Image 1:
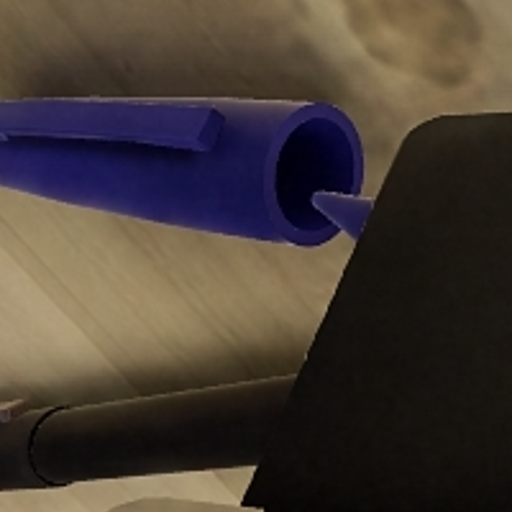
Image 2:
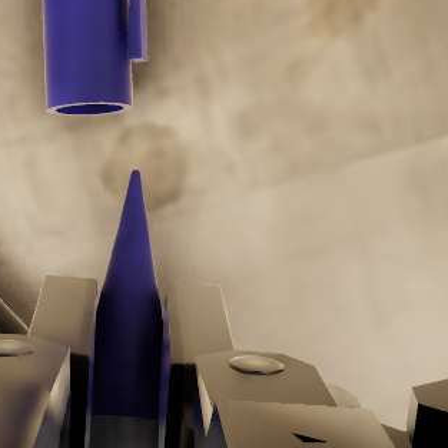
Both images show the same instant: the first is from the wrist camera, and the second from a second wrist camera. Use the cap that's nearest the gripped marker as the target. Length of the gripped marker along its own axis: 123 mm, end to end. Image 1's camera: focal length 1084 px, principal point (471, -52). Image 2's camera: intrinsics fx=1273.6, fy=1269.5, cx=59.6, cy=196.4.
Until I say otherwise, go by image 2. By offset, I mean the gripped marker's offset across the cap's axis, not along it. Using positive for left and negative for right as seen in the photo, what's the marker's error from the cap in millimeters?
-6 mm

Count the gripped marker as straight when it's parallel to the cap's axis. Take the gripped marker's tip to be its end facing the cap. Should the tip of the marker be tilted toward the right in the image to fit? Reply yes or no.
no

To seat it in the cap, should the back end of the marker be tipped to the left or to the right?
right

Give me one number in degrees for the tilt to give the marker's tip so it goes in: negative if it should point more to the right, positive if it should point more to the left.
+5°

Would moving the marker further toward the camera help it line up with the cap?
No

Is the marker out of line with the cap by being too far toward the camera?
Yes

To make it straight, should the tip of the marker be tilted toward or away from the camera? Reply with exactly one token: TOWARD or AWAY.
TOWARD
